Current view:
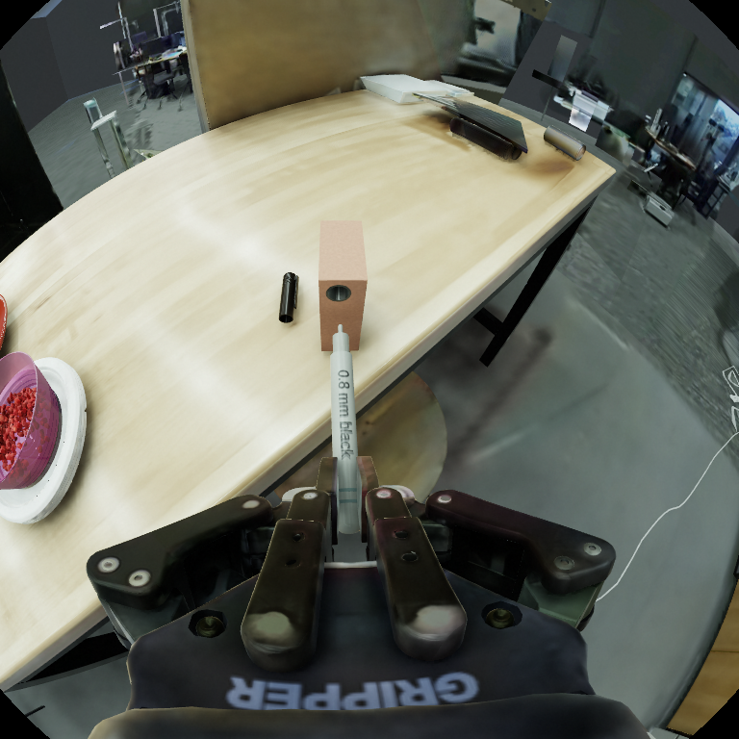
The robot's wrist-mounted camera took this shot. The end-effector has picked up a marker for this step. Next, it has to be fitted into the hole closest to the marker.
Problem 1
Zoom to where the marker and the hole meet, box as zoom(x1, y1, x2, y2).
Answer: zoom(270, 250, 420, 400)
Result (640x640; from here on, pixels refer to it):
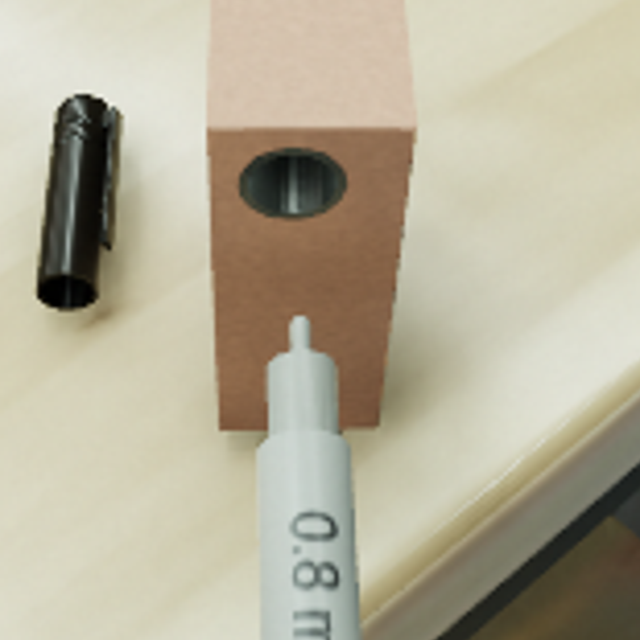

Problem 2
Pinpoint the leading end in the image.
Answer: (300, 317)

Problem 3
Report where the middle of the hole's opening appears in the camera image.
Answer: (292, 184)

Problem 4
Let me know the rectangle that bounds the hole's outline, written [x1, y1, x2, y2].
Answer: [247, 154, 337, 213]

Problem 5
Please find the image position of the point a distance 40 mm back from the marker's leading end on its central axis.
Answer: (309, 596)

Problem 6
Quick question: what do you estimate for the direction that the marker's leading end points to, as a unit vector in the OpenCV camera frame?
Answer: [-0.07, -0.88, 0.47]

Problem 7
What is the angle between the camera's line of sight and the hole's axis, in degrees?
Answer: 48.2 degrees

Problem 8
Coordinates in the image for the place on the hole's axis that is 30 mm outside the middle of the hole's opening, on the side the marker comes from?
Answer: (297, 357)

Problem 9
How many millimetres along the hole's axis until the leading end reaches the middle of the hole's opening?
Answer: 25.1 mm

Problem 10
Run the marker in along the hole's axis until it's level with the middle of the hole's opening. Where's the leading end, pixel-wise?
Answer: (295, 175)

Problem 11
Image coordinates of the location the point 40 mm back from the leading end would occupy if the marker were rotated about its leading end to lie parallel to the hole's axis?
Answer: (311, 595)

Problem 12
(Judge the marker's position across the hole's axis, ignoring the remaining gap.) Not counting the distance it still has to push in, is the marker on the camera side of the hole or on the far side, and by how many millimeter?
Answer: On the camera side, 2.0 mm.

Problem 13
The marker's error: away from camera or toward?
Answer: Toward the camera.

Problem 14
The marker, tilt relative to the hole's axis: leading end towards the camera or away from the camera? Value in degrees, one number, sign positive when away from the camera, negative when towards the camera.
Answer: -0.3

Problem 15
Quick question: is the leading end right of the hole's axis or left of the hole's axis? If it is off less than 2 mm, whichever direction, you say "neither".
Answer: neither

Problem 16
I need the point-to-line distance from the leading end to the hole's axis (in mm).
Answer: 2.1 mm
